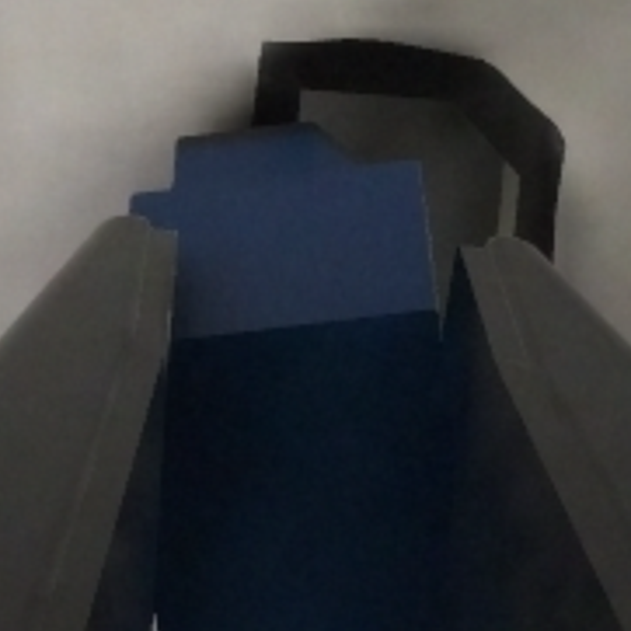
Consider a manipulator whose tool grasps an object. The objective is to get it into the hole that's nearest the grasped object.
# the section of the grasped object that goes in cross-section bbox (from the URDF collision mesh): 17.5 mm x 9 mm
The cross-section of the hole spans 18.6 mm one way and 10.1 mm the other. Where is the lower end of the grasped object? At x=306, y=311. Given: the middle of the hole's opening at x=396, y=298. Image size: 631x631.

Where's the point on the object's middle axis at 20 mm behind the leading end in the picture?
x=310, y=525

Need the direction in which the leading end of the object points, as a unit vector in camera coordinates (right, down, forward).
[0.03, -0.27, 0.96]

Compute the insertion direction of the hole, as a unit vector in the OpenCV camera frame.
[0.03, -0.21, 0.98]

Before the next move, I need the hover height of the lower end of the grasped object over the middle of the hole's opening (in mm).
1.9 mm

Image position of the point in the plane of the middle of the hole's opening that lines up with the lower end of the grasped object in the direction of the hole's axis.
x=306, y=296

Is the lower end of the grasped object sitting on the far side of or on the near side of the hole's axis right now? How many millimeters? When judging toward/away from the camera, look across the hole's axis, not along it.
Near side, 0.3 mm

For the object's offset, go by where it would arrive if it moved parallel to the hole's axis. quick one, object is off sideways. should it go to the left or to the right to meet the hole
to the right

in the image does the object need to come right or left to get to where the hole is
right

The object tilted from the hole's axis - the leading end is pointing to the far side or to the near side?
Near side

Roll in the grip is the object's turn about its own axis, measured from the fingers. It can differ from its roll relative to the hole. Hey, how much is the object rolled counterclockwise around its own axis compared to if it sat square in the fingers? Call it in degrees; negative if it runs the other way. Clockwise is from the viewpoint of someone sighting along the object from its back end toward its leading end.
11

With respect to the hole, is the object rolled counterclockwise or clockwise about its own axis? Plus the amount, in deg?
Counterclockwise, 12°
